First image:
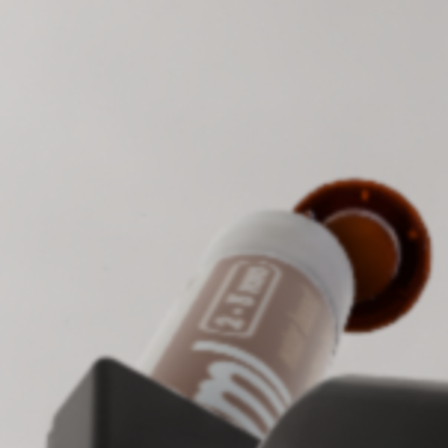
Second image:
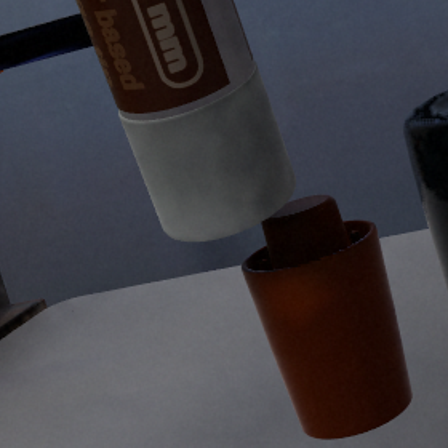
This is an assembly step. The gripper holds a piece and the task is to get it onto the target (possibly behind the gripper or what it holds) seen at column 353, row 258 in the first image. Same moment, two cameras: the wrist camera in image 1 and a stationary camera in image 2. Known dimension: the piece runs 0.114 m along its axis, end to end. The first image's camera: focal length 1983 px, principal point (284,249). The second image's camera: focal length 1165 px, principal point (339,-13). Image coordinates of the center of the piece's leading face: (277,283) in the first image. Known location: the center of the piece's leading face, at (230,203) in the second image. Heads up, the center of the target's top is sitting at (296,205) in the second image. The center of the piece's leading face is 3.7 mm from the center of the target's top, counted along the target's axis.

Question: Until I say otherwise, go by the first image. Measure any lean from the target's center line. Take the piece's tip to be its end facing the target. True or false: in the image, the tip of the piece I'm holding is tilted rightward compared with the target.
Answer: True
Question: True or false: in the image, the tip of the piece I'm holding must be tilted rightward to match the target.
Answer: False
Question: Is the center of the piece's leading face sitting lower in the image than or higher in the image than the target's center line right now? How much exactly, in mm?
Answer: 2.6 mm lower
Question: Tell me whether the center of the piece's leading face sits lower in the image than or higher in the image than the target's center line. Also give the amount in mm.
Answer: 2.6 mm lower
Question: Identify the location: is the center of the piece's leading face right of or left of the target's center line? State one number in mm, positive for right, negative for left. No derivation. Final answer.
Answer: -8.5
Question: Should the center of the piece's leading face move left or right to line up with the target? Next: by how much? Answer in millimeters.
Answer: 8.5 mm right
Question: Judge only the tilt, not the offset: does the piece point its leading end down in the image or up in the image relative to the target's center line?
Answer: Up
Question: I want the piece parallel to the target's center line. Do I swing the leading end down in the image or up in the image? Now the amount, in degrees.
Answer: 14° down
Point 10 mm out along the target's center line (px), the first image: (351,263)
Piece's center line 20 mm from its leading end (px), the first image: (249,341)
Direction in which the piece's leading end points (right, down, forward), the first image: [0.14, -0.28, 0.95]
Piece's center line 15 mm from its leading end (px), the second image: (191,96)
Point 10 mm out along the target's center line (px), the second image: (274,131)
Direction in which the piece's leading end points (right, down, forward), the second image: [0.29, 0.91, 0.29]
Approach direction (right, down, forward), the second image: [0.28, 0.96, 0.03]
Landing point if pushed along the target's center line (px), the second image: (238,231)
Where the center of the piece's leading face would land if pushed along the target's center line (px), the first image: (279,281)
